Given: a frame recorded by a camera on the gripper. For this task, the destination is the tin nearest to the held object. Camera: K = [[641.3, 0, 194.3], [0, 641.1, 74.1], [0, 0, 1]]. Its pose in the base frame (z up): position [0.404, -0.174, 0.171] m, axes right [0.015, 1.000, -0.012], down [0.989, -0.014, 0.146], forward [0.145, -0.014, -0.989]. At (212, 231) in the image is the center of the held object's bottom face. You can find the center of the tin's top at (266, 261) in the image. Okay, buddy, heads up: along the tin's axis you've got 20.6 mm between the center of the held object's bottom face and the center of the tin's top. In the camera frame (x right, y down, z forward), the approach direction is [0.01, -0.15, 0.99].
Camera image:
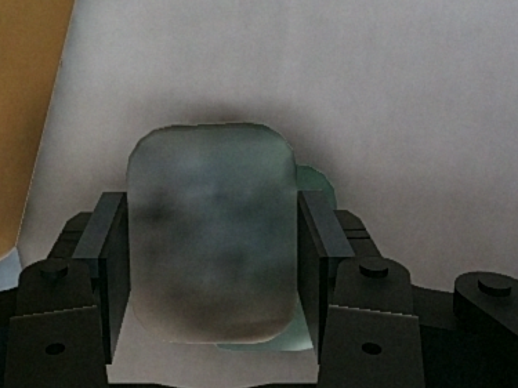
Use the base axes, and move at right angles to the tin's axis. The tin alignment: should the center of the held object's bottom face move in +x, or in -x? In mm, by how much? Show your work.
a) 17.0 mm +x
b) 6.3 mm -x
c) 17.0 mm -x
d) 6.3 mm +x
Move right ≈ 12.4 mm, along [-0.13, 0.99, 0.00]
Move away from the camera ≈ 18.8 mm, along [0.99, 0.13, 0.00]
x: 12.4 × -0.13 + 18.8 × 0.99 = 17.0 mm
So: a
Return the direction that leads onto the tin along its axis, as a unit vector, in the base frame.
[0.00, 0.00, -1.00]
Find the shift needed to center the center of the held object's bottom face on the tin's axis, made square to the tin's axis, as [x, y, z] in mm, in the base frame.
[17.0, 14.7, 0.0]
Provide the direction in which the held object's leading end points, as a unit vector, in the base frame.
[0.00, 0.02, -1.00]
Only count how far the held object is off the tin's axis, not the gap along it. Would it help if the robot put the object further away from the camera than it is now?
Yes
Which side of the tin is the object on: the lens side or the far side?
the lens side
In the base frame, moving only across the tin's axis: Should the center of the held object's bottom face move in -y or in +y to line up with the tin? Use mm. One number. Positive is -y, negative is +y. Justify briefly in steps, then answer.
Move right ≈ 12.4 mm, along [-0.13, 0.99, 0.00]
Move away from the camera ≈ 18.8 mm, along [0.99, 0.13, 0.00]
y: 12.4 × 0.99 + 18.8 × 0.13 = 14.7 mm
So: -14.7
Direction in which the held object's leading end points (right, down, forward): [0.03, -0.14, 0.99]
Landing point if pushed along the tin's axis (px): (211, 201)
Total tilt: 1 deg
